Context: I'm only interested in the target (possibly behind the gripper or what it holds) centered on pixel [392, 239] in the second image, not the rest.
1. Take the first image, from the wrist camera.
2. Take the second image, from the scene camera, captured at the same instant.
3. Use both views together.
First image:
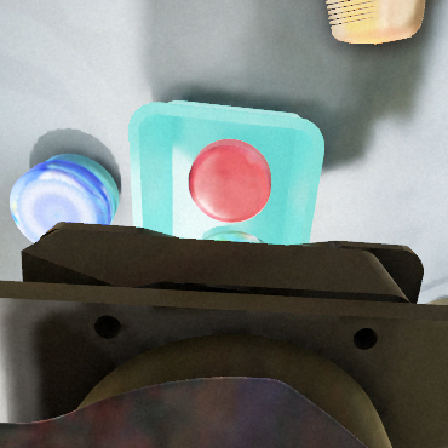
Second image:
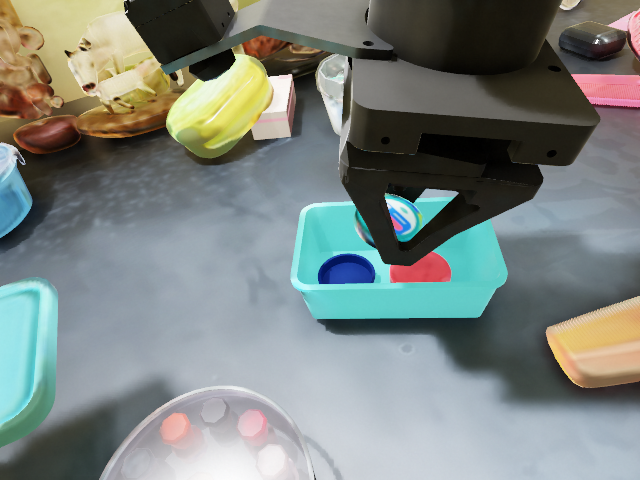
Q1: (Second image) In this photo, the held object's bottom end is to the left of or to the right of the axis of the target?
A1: Left
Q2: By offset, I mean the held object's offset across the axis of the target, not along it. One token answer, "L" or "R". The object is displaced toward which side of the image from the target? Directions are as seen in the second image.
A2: L
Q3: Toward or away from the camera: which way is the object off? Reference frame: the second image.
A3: Toward the camera
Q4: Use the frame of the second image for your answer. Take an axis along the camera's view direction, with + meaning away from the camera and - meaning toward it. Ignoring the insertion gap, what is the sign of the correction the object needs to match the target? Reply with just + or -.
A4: +
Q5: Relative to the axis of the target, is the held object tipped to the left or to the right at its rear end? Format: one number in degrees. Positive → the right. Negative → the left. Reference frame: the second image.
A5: 16
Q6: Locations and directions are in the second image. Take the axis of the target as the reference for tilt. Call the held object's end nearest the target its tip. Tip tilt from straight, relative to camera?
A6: 3° away from the camera.
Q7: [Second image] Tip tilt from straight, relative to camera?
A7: 3° away from the camera.
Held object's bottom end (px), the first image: (231, 278)
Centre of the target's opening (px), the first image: (221, 249)
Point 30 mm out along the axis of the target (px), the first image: (212, 293)
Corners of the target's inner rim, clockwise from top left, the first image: (137, 111), (317, 131), (283, 352), (147, 341)
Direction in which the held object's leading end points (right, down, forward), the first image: [-0.09, -0.27, 0.96]
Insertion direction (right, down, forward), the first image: [0.00, -0.51, 0.86]
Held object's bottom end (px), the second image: (388, 225)
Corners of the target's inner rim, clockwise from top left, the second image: (306, 207), (477, 199), (503, 280), (295, 285)
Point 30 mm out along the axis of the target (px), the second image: (392, 196)
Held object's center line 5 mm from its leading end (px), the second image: (390, 218)
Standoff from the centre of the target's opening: 16 mm
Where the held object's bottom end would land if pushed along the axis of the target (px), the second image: (388, 247)
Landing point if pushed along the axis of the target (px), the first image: (235, 256)
